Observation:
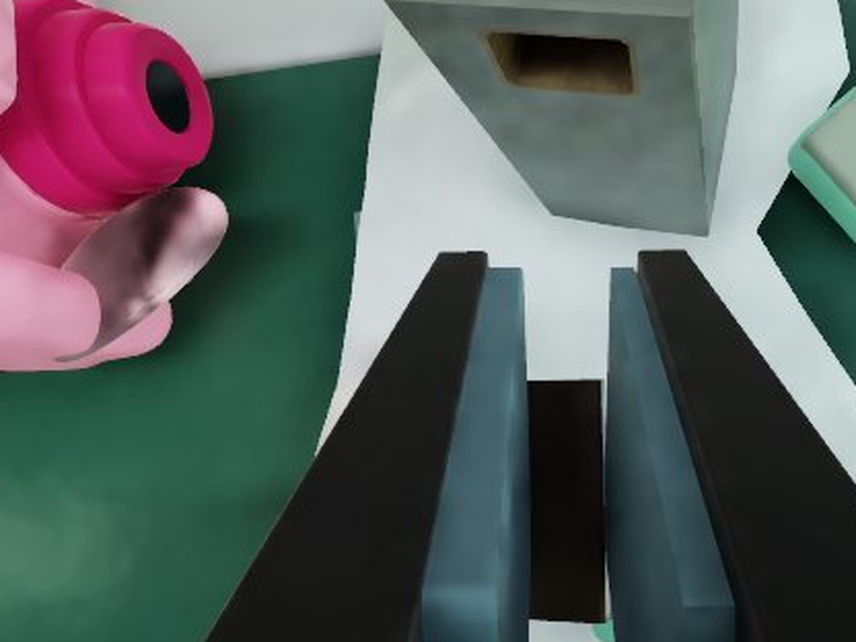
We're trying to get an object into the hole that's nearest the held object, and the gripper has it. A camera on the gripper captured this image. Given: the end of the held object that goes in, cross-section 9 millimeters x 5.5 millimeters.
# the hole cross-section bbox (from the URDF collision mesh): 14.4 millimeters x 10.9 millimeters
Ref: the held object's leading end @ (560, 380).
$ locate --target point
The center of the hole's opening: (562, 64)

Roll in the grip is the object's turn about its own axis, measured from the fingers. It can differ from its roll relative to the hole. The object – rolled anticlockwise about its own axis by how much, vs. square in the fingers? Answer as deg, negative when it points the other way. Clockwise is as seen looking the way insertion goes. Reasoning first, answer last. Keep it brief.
Across its leading end, its midline runs from (517, 380) to (604, 379)
Square in the fingers, that would run from (515, 380) to (605, 379)
So it's rolled about 14° anticlockwise
Answer: 14

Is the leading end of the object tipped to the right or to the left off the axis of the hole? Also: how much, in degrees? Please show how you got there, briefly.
Leading end at (560, 380)
20 mm back along its center line: (563, 583)
If it were straight, that would be at (525, 582)
The difference has a component of 38.7 px to the right
At about 10.21 px/mm, that's 38.7 / 10.21 = 3.8 mm
Its tail end leans asin(3.8 / 20) = 11° that way, so its leading end points to the left
Answer: 11° left

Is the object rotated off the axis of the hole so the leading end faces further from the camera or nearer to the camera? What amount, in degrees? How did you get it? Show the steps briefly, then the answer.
If it were straight, the object would be seen about 88° from end-on
It's seen about 89° from end-on
Its tail end leans 89 - 88 = 1° further from the camera, so its leading end points nearer to the camera
Answer: 1° nearer

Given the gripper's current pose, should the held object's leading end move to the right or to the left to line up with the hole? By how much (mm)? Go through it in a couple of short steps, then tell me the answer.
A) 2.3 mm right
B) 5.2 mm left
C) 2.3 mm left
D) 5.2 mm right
Leading end at (560, 380), hole at (562, 64)
Gap along the axis ≈ 30.7 mm
Pushed straight in, it lands at (614, 77)
Its miss has a component of 52.8 px to the right
Scale that way ≈ 10.07 px/mm
Offset = 52.8 / 10.07 = 5.2 mm
Answer: B

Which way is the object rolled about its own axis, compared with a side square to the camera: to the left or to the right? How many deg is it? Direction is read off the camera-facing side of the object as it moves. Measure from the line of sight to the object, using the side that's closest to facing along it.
13° left
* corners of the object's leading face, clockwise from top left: (510, 380), (600, 378), (609, 379), (524, 380)
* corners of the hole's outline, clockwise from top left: (476, 30), (627, 40), (640, 95), (509, 84)
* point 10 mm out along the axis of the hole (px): (545, 163)
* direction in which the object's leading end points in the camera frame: [-0.02, -1.00, 0.01]
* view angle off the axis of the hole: 65°
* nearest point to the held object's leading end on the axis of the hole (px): (507, 370)
